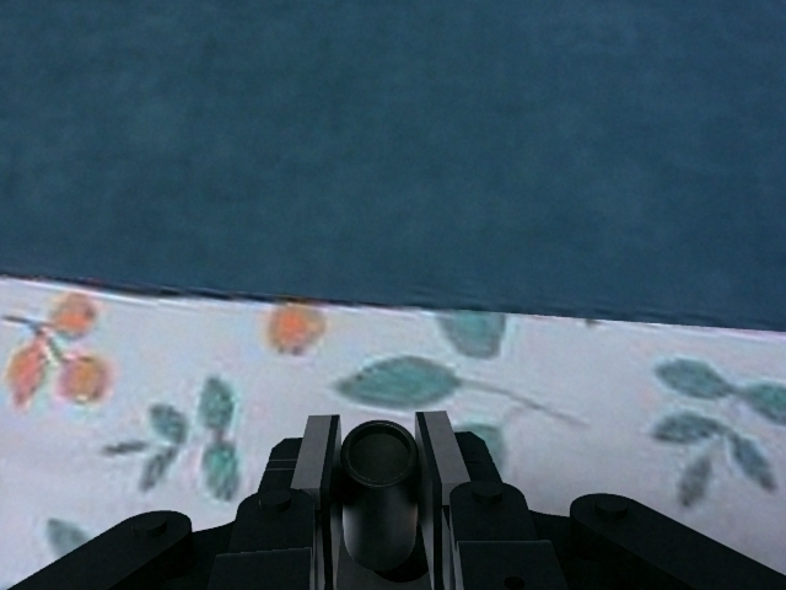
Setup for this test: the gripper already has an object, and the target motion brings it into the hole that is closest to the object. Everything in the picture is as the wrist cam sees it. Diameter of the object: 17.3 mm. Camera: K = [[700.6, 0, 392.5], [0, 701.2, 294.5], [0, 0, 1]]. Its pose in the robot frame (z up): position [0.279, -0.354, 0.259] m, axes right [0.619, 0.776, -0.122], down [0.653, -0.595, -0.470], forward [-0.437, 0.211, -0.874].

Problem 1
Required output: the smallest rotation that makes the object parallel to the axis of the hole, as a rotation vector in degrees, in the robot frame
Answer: [-6, -6, 1]
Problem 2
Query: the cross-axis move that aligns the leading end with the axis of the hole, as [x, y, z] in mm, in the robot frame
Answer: [2.0, 4.9, -1.4]
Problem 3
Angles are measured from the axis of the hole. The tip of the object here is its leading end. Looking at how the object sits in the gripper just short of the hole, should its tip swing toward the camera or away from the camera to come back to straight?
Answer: Its tip should swing 8° toward the camera.
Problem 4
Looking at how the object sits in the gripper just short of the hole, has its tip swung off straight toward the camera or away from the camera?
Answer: Its tip has swung 8° away from the camera.
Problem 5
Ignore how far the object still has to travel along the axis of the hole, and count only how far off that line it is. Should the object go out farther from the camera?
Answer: Yes
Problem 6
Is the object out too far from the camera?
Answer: No
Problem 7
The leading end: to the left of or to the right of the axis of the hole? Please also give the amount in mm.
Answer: 5.2 mm left
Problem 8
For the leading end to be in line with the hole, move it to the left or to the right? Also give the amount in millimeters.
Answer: 5.2 mm right
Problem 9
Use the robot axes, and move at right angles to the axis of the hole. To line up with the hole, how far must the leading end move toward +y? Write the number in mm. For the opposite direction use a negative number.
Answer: 4.9
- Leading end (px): [380, 536]
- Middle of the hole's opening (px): [400, 548]
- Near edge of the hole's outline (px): [399, 582]
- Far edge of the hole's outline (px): [401, 517]
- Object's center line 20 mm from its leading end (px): [379, 497]
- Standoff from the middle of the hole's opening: 8.2 mm
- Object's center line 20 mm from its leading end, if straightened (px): [380, 485]
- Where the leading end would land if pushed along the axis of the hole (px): [379, 554]
